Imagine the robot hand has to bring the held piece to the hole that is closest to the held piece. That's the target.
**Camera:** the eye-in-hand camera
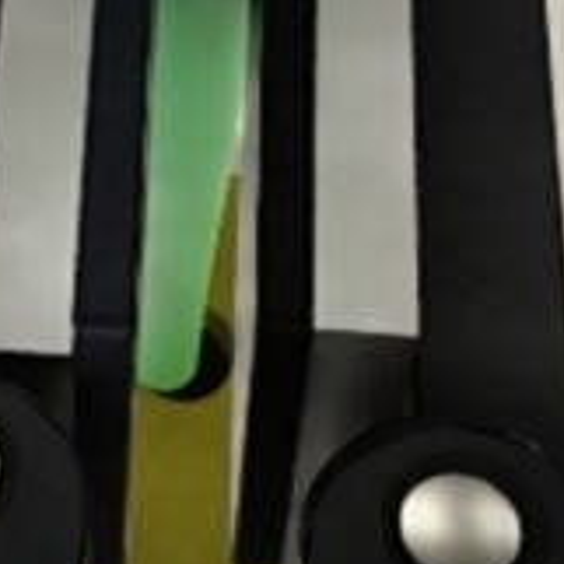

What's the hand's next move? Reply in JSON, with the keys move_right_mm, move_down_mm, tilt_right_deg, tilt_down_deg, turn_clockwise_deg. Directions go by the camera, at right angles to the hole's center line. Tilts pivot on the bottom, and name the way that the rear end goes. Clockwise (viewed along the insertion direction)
{"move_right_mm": 2.8, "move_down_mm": -3.9, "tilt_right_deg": -1, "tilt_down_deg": 0, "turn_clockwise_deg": 0}

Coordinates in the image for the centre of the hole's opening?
[182, 350]

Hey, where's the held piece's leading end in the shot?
[162, 357]

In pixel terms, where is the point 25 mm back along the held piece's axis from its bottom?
[167, 323]

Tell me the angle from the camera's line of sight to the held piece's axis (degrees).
8

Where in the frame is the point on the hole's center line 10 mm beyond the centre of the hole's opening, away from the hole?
[183, 337]

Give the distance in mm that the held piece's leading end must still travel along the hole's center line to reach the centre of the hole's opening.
Hard to tell from nearly end-on: about 10 to 44 mm. A side view would settle it.

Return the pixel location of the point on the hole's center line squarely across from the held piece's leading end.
[185, 324]

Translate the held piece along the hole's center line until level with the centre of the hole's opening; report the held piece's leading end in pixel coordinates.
[161, 381]

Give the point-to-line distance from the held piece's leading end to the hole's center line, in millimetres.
4.8
